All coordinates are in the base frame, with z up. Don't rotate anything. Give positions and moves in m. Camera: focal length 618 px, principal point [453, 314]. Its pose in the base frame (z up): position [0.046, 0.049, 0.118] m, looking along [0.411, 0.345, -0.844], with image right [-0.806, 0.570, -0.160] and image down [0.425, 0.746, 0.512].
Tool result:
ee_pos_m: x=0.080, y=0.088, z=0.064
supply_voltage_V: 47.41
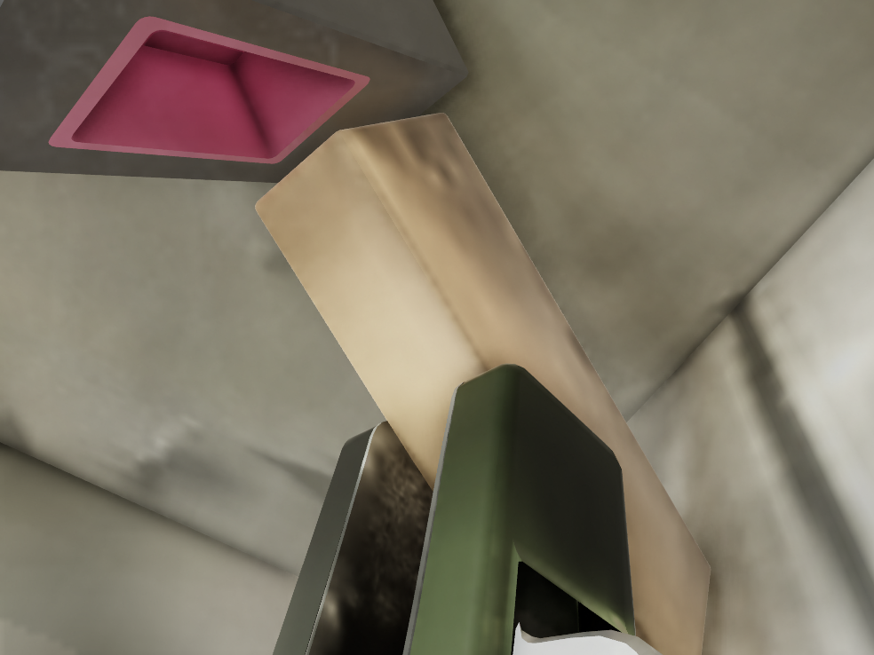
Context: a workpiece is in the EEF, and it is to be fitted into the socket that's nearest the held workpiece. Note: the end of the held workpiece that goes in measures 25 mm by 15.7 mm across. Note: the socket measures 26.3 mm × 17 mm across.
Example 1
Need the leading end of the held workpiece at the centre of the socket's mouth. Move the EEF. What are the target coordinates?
x=0.085, y=0.076, z=0.072
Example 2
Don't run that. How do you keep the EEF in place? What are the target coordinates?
x=0.080, y=0.088, z=0.064
